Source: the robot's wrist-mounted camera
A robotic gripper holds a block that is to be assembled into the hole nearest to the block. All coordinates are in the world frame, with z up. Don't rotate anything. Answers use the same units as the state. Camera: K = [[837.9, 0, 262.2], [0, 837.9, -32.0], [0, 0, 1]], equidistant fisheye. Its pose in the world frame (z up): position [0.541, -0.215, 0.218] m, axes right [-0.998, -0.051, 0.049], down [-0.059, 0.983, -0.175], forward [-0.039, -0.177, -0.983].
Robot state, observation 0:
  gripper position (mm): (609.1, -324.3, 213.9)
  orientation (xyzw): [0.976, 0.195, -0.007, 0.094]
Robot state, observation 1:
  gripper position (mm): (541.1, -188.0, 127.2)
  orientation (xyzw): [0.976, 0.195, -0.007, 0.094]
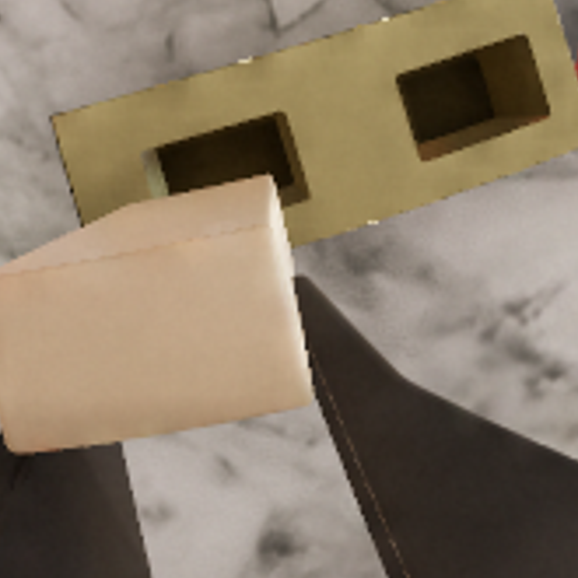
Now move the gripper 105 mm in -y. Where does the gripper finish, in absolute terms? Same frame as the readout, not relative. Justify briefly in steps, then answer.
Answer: Now at (541.1, -188.0, 127.2)
Move by (0.0, -105.0, 0.0)
x: 541.1 + 0.0 = 541.1
y: -188.0 - 105.0 = -293.0
z: 127.2 + 0.0 = 127.2
Answer: (541.1, -293.0, 127.2)
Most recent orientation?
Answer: [0.976, 0.195, -0.007, 0.094]
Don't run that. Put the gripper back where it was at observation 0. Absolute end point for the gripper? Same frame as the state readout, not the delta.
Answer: (609.1, -324.3, 213.9)
